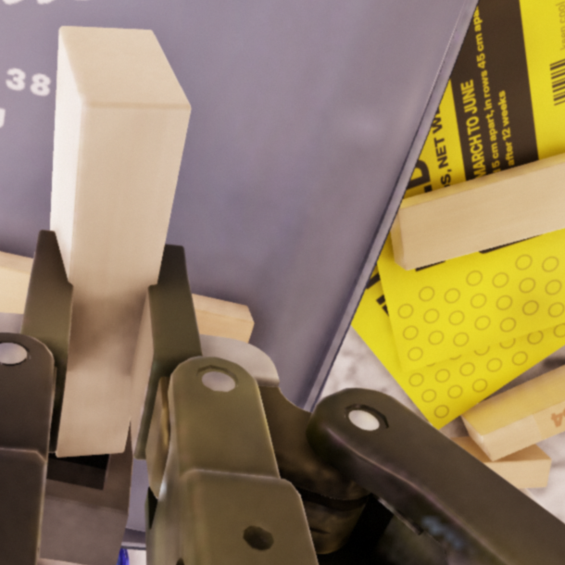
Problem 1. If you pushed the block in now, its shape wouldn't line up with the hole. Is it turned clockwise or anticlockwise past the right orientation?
It's turned anticlockwise past it.

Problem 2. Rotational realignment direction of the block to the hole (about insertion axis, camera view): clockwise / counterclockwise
clockwise

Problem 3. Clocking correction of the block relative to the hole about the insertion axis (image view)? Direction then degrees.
CW 17 deg

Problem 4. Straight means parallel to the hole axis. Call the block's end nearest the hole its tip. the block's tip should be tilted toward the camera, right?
yes

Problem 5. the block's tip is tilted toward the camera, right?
no

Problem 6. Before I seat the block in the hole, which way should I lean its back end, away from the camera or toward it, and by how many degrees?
Away from the camera, by 23 degrees.

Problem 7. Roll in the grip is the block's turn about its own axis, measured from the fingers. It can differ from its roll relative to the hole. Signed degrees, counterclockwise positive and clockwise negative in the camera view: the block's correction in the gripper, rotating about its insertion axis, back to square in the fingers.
-11°

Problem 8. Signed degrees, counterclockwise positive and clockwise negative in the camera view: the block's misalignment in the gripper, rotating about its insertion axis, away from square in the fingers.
11°

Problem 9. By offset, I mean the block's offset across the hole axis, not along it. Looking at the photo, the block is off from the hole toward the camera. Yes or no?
No

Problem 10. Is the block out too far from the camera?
Yes

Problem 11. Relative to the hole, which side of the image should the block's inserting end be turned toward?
Left

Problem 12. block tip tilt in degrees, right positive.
3
